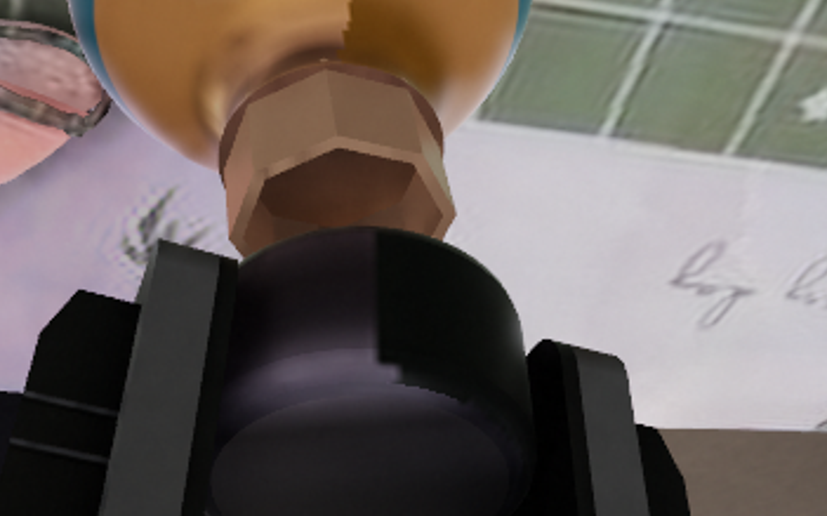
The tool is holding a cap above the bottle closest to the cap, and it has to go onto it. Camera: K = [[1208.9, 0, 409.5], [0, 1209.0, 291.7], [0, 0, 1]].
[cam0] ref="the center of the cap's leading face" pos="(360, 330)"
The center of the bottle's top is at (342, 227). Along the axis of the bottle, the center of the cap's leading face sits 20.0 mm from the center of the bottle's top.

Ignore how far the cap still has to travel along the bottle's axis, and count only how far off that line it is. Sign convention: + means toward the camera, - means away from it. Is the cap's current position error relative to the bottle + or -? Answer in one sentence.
The error is +.
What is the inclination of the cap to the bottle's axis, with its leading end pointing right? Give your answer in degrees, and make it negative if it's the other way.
6
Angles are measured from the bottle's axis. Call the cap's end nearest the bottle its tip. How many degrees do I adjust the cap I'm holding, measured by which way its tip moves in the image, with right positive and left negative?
-6°
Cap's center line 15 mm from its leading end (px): (361, 462)
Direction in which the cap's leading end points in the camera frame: [-0.03, -0.72, 0.69]
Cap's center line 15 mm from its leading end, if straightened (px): (380, 459)
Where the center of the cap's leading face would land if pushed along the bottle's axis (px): (338, 191)
